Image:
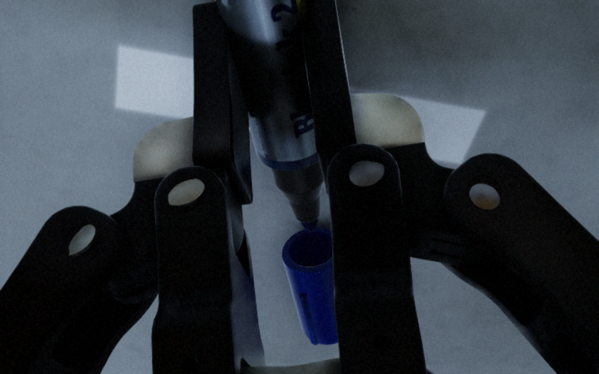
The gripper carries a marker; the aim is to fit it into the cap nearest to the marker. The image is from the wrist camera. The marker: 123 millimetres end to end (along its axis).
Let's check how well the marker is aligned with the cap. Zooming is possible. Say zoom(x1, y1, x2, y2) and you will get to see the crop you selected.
zoom(210, 140, 390, 320)
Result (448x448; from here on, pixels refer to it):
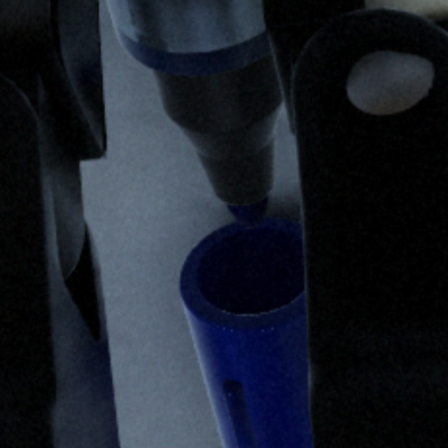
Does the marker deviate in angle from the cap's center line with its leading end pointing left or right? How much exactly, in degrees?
0°
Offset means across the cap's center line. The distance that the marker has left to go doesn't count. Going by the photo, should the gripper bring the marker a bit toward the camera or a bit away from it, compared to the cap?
A bit away from the camera, 2 mm.
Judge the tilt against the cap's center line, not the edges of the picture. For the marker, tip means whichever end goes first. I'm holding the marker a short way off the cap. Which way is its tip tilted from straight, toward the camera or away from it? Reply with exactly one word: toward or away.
away
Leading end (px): (252, 224)
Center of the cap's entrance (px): (255, 270)
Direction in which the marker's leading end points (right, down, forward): [0.15, 0.70, 0.70]
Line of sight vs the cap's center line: 45°
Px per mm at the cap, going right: 8.9
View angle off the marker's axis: 42°
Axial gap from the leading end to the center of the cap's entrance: 9 mm
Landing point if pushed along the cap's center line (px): (264, 283)
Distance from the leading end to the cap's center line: 2 mm
